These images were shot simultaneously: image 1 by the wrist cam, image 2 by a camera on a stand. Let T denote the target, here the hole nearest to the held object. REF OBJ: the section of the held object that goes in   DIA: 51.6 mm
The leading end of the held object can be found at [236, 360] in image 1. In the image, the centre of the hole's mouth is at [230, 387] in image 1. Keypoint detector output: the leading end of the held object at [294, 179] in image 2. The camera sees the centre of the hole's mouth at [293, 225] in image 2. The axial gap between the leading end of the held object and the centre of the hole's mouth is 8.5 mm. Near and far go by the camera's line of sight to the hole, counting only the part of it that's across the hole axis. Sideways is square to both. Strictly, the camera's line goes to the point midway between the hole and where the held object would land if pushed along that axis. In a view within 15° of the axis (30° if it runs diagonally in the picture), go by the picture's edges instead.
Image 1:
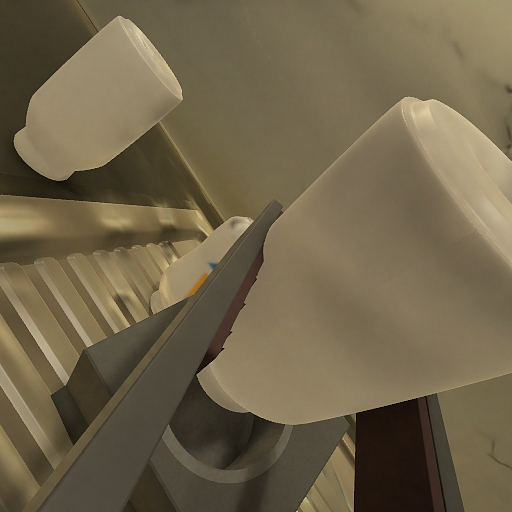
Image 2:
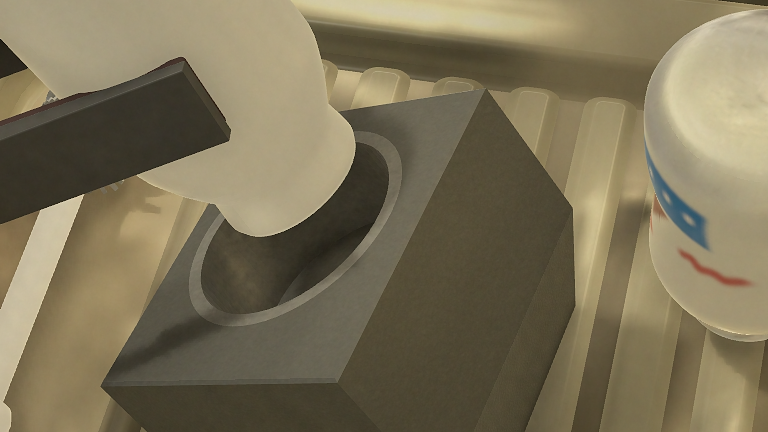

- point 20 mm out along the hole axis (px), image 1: [257, 371]
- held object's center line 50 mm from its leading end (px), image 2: [164, 34]
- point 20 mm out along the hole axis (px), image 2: [244, 169]
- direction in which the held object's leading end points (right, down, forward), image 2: [0.55, 0.64, 0.54]
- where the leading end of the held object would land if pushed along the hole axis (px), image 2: [314, 203]
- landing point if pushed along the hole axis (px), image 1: [226, 367]
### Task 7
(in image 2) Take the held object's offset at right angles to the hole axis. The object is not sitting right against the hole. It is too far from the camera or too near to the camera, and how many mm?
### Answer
Too far from the camera, by 1.4 mm.
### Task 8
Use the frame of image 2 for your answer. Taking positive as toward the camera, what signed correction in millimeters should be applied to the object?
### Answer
+1.4 mm
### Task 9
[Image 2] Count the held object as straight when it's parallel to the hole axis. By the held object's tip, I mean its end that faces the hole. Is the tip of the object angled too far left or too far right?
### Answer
Too far right
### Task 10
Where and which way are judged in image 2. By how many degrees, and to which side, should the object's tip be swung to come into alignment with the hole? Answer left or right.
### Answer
2 degrees, left
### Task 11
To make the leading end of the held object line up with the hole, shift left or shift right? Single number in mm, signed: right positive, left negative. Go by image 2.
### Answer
-7.4
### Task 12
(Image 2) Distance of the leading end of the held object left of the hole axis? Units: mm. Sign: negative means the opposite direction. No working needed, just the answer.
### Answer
-7.4
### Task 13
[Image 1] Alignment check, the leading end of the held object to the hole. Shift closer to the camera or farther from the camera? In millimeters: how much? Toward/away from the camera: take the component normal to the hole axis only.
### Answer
closer, 2.5 mm
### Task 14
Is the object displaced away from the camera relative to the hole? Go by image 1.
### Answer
Yes
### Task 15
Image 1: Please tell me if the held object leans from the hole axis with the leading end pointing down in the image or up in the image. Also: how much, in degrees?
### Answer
up, 1°
